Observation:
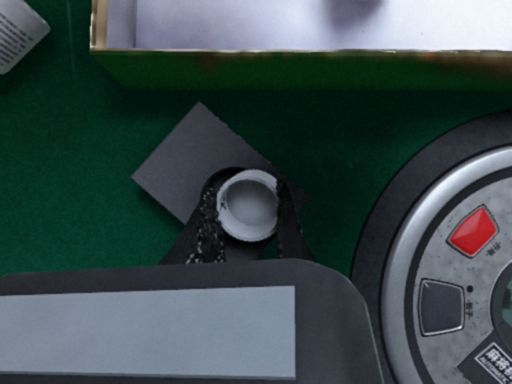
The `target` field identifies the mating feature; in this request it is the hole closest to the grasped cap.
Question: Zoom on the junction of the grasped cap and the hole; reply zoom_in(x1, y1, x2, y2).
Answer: zoom_in(180, 130, 350, 300)
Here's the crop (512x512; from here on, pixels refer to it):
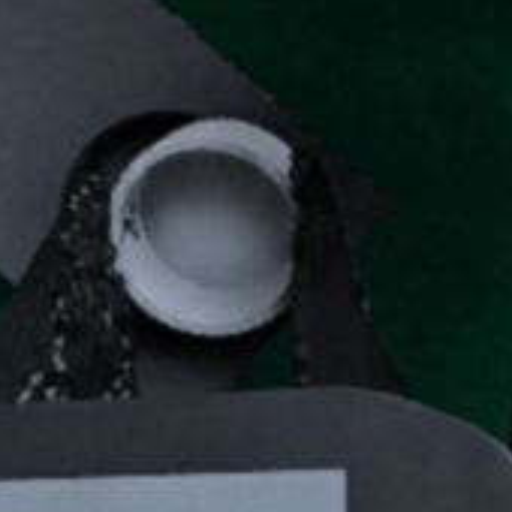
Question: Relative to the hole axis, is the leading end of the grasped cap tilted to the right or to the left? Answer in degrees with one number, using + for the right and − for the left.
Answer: 11
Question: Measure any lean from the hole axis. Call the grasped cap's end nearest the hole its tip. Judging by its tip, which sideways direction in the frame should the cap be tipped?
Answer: Left
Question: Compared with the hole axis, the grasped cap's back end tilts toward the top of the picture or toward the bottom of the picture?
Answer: down
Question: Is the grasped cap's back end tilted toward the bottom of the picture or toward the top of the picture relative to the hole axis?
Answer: down
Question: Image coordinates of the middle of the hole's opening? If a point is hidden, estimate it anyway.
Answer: (165, 216)
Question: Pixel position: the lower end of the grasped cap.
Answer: (224, 209)
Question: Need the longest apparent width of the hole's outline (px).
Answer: 213 px
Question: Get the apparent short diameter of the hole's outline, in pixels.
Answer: 211 px
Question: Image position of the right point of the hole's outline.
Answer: (271, 216)
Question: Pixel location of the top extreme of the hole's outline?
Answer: (165, 110)
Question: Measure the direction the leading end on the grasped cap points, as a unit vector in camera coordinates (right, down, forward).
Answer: [0.17, -0.26, 0.95]
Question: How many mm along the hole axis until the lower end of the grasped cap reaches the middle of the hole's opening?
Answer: Unclear when looking along the axis: about 1 to 18 mm. A side view would settle it.
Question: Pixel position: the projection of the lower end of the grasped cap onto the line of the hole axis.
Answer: (163, 215)
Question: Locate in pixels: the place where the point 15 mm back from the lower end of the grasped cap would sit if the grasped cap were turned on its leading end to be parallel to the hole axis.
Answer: (227, 207)
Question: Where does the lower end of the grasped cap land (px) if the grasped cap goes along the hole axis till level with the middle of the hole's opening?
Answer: (223, 209)
